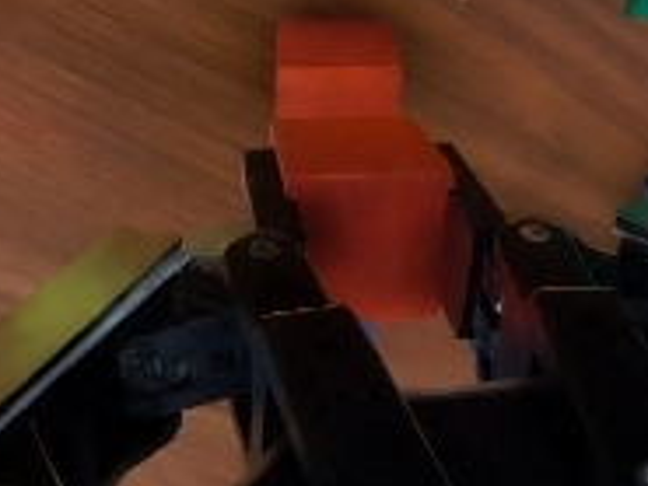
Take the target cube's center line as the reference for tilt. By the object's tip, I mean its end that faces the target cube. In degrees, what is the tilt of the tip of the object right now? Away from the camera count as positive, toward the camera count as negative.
+8°

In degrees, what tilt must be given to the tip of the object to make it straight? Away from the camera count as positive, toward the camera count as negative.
-8°

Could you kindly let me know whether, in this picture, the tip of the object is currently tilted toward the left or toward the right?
The tip is tilted toward the left.

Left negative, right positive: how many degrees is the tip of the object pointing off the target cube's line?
-9°

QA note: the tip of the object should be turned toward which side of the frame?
Right
